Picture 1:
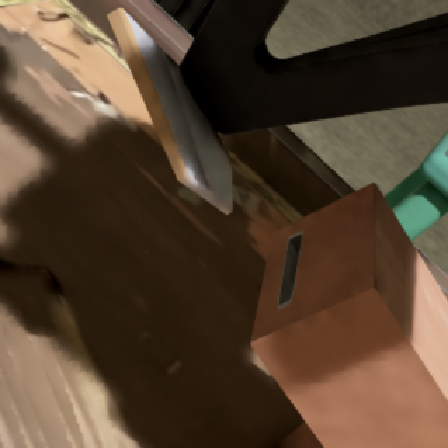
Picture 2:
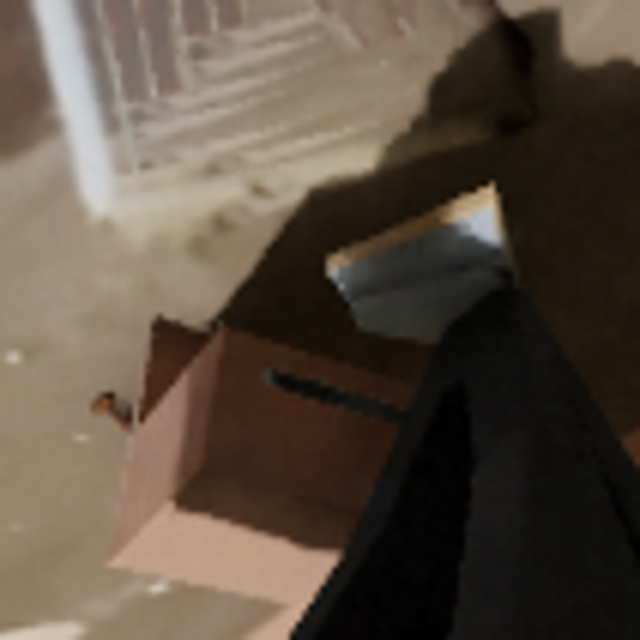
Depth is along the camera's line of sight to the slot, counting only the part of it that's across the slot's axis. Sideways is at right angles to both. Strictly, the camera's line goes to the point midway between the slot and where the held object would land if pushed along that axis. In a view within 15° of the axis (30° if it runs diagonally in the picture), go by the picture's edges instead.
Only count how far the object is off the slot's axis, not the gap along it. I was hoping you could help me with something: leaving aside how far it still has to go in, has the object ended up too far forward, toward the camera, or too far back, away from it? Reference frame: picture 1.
forward
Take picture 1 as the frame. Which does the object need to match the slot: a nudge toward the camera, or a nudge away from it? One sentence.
It needs a nudge away from the camera.
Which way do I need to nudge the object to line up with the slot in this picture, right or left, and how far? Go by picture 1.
Right, 2.4 mm
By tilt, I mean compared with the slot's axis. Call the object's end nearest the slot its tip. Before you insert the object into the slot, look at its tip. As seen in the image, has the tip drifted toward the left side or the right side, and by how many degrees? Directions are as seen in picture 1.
The left side, 2 degrees
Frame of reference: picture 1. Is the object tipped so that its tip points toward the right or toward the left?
Its tip points toward the left.
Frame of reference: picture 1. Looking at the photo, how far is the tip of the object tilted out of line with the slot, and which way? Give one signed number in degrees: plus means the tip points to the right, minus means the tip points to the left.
-2°
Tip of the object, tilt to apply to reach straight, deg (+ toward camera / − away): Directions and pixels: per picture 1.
11°
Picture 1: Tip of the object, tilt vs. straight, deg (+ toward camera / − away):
-11°
